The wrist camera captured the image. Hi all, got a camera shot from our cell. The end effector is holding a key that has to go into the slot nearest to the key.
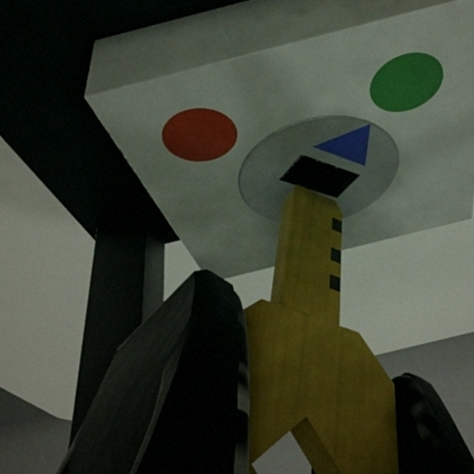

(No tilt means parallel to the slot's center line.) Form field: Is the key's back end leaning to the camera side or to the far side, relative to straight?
The back end leans 4° to the camera side.
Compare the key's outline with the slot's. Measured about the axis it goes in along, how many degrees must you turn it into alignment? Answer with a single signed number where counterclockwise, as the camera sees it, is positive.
-5 degrees
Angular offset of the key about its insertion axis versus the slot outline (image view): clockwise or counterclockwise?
counterclockwise
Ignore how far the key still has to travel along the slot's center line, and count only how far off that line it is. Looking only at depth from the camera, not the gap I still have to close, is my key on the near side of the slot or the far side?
It's on the near side.
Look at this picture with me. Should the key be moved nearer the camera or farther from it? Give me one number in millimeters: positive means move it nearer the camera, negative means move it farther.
-0.9 mm
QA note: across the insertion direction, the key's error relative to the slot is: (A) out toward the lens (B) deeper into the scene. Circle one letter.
A
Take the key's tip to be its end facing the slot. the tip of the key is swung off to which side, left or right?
right
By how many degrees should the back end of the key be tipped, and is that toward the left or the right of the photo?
13°, toward the right.
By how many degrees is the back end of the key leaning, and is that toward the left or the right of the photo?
13°, toward the left.
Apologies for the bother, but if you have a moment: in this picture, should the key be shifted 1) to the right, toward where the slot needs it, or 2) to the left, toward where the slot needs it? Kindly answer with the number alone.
1
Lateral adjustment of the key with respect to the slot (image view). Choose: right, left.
Right
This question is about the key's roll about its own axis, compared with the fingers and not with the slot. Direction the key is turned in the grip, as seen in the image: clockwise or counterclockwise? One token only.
counterclockwise
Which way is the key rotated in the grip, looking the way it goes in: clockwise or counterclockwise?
counterclockwise
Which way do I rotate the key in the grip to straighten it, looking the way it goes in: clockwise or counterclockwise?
clockwise
